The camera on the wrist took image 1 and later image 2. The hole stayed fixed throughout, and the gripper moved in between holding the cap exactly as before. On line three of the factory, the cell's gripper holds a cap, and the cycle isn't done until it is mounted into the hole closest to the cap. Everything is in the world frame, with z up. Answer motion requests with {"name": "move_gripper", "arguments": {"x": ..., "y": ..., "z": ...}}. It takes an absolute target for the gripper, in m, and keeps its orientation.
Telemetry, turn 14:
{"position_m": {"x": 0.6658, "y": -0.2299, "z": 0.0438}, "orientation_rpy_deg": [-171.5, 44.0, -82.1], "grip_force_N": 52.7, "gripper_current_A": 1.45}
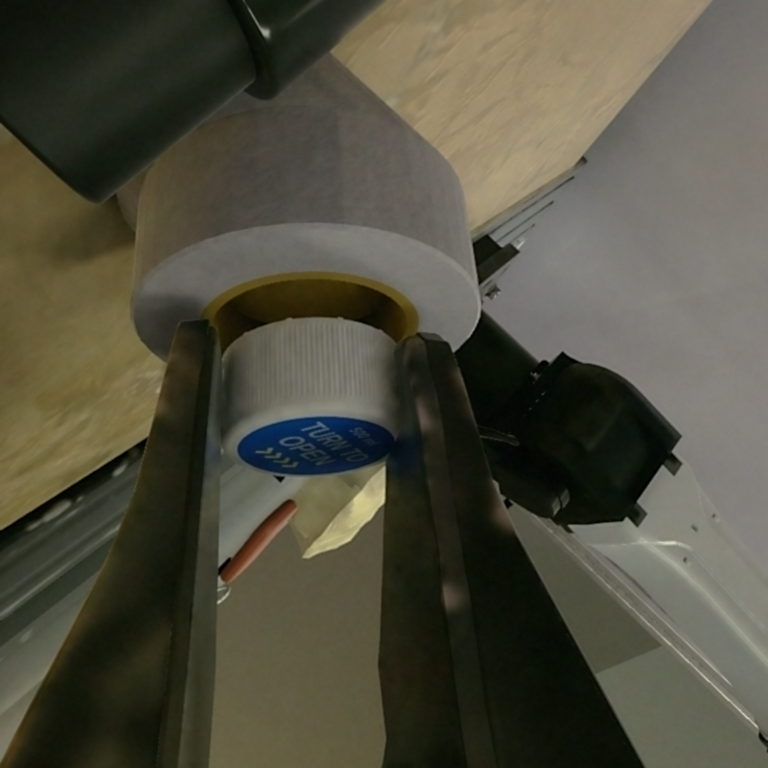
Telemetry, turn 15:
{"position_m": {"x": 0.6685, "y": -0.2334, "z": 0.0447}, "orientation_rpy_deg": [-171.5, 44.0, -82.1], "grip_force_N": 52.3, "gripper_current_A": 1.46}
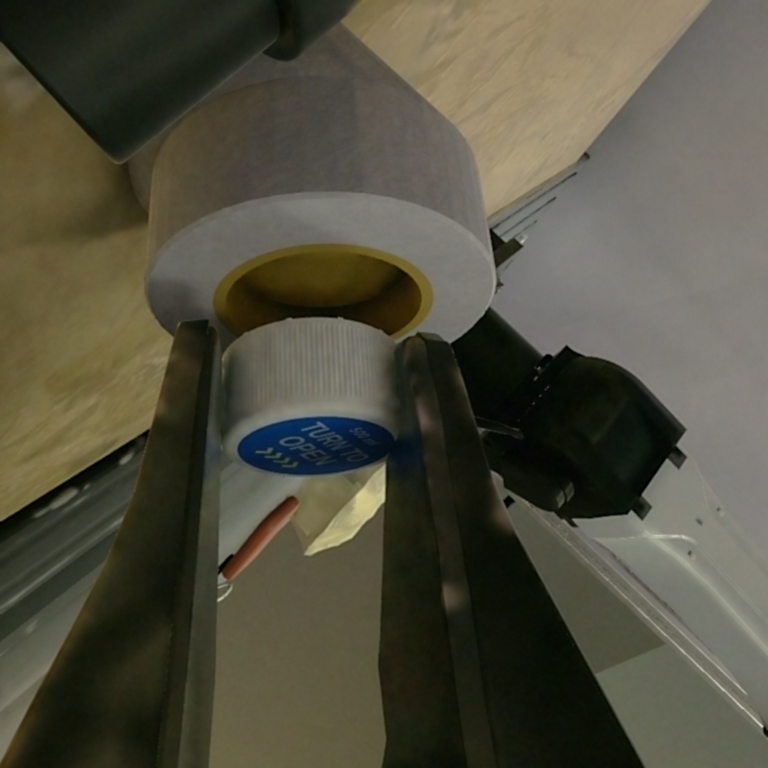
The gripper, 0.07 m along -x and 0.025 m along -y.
{"name": "move_gripper", "arguments": {"x": 0.5985, "y": -0.2584, "z": 0.0447}}
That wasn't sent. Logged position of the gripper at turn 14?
{"x": 0.6658, "y": -0.2299, "z": 0.0438}
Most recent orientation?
[-171.5, 44.0, -82.1]
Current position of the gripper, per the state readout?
{"x": 0.6685, "y": -0.2334, "z": 0.0447}
